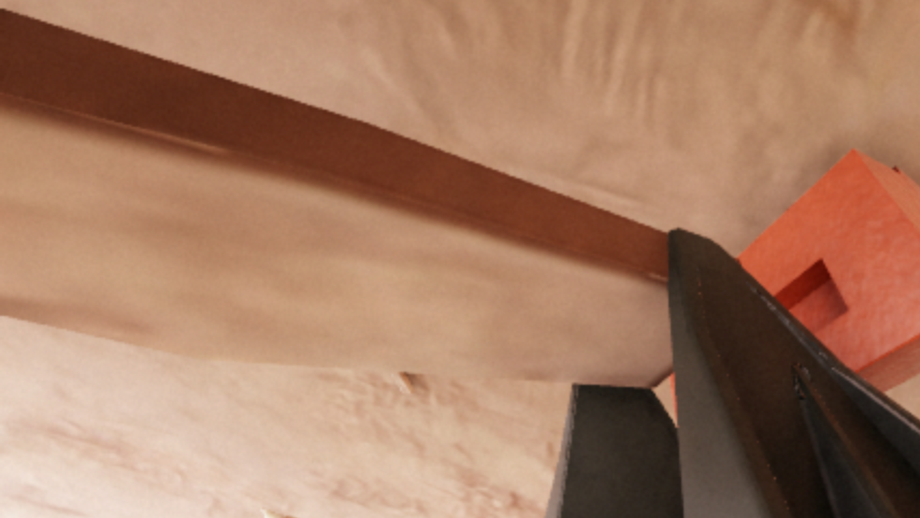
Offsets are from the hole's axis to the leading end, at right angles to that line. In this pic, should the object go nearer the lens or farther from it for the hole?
Farther
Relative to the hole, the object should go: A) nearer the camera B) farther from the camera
B
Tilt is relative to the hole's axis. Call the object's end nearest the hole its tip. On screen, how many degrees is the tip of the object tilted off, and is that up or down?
3°, down
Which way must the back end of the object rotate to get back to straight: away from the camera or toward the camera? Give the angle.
Toward the camera, 3°
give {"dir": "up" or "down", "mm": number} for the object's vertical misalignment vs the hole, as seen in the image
{"dir": "down", "mm": 4}
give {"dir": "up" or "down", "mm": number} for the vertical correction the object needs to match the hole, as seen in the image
{"dir": "up", "mm": 4}
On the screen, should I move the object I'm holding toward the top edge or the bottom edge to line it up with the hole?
top
